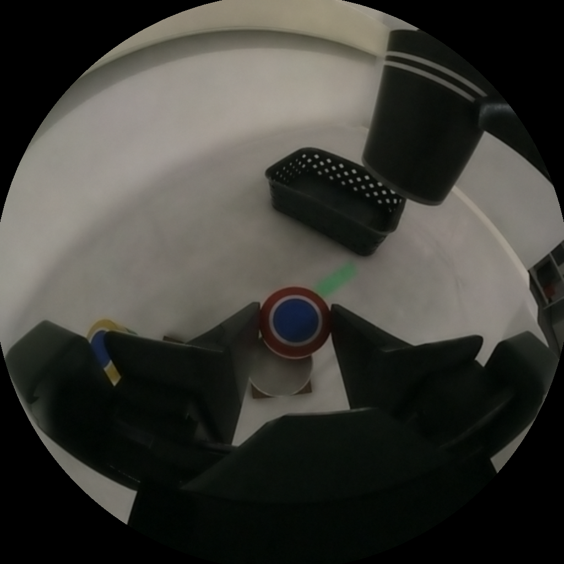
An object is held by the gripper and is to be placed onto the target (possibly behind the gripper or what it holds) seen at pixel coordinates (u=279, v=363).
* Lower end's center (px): (294, 325)
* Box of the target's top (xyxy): [245, 330, 313, 397]
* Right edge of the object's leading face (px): (326, 325)
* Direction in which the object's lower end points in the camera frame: [-0.02, 0.44, 0.90]
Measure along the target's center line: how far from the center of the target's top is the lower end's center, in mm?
Unclear when looking along the axis: about 0 to 9 mm. A side view would help.
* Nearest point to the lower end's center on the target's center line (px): (279, 363)
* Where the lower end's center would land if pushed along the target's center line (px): (293, 326)
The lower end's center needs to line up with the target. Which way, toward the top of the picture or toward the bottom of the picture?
Down
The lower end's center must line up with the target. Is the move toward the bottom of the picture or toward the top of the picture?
Down
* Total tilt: 0.4 degrees
